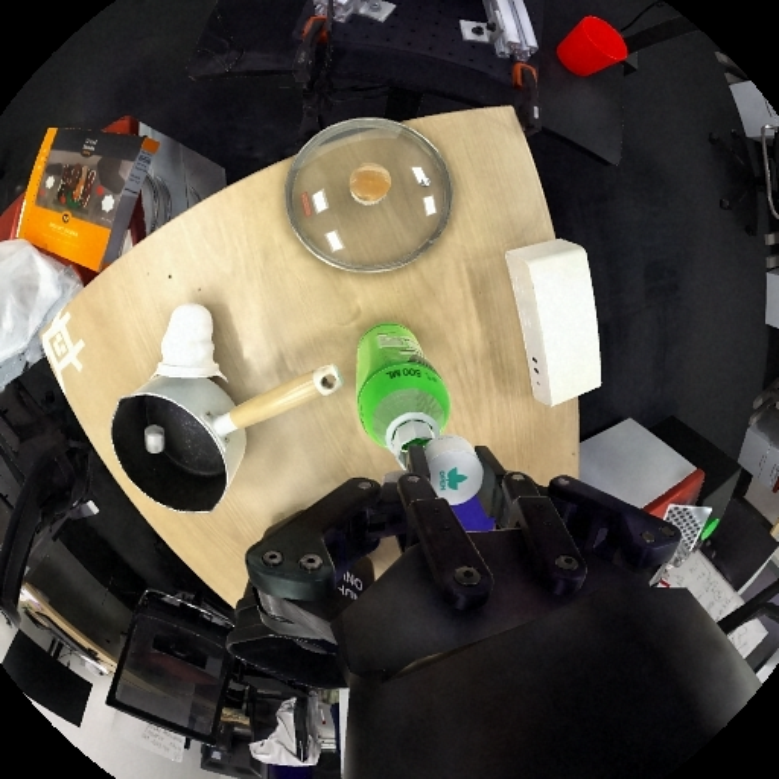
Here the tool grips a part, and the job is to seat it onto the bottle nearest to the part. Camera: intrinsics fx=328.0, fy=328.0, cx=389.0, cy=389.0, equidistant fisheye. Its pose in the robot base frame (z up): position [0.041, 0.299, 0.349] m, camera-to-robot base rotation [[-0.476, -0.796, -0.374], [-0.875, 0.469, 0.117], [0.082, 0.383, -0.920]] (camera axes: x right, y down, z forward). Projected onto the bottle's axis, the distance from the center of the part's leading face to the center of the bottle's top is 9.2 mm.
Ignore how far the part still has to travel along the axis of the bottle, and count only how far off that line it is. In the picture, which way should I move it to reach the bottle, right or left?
left

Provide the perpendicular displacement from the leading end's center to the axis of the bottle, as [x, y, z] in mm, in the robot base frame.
[5.4, 12.8, 0.0]
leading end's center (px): (446, 460)
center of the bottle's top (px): (418, 454)
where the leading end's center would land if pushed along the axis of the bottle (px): (443, 451)

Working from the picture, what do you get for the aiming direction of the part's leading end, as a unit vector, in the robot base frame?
[-0.20, 0.00, -0.98]

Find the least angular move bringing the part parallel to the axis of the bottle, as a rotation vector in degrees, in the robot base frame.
[0, -11, 0]

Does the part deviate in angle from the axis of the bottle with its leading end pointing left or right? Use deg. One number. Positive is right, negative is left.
2
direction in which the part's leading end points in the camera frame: [0.01, -0.22, 0.98]

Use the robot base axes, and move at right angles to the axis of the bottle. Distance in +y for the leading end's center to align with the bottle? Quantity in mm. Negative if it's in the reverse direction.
13

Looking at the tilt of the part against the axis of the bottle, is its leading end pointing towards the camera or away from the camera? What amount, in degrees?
11° away

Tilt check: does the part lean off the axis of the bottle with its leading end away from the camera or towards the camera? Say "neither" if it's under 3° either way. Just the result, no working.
away
